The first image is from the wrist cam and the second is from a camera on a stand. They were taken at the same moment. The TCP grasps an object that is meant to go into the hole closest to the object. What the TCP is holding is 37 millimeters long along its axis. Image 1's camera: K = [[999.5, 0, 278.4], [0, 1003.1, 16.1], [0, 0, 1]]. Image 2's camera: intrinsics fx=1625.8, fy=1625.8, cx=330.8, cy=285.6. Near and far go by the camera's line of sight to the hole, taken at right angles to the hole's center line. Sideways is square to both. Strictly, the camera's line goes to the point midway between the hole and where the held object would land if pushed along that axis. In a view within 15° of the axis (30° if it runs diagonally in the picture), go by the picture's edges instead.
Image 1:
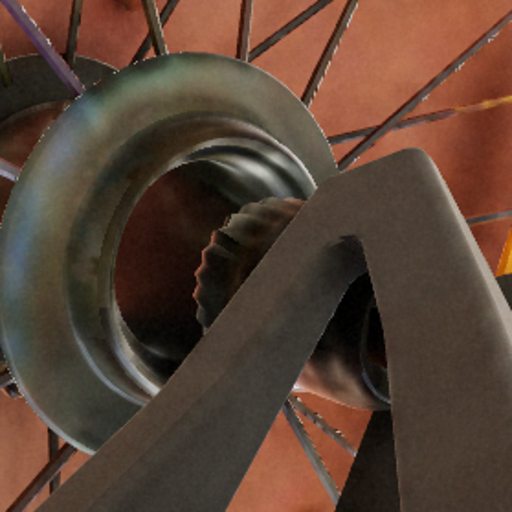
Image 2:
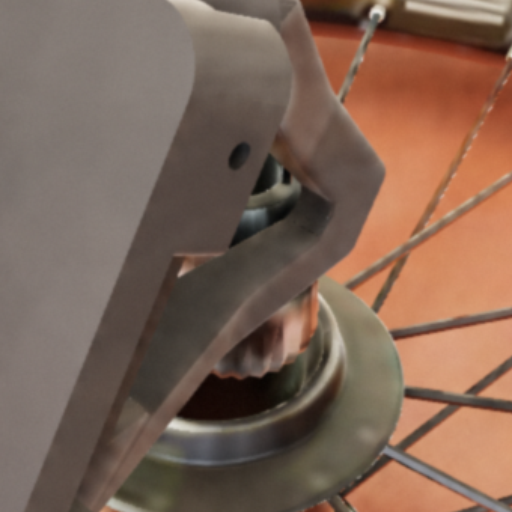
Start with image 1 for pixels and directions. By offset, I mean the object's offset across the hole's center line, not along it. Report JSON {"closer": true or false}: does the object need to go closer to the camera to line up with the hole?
{"closer": true}
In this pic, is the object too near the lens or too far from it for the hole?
Too far
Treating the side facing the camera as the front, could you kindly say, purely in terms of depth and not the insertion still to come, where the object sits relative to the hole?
Behind it
